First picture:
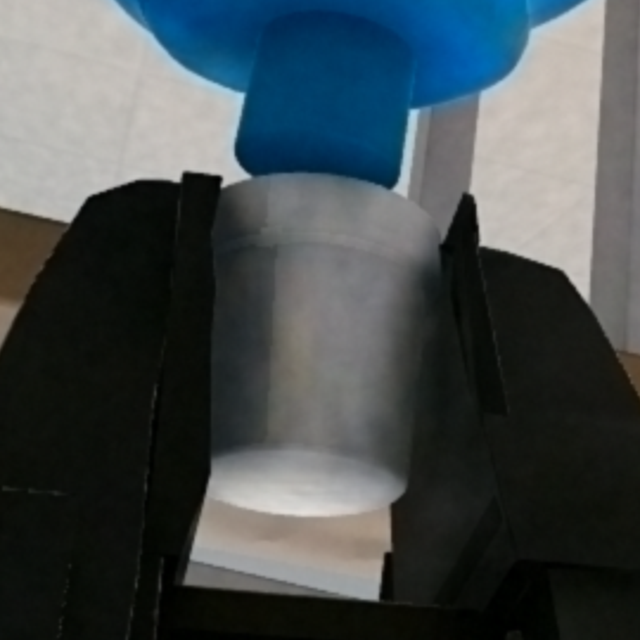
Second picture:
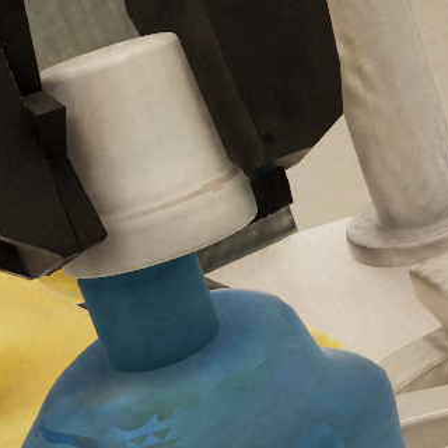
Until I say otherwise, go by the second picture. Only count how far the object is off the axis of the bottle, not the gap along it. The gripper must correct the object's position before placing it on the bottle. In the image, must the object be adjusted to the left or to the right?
To the left
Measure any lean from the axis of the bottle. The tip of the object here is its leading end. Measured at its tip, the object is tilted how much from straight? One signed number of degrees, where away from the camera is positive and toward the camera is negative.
-10°
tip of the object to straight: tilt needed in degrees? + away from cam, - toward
+10°
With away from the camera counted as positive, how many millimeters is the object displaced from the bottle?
-7.6 mm
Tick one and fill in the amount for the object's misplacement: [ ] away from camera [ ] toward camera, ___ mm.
Toward camera, 7.6 mm
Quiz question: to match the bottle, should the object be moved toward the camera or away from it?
Away from it
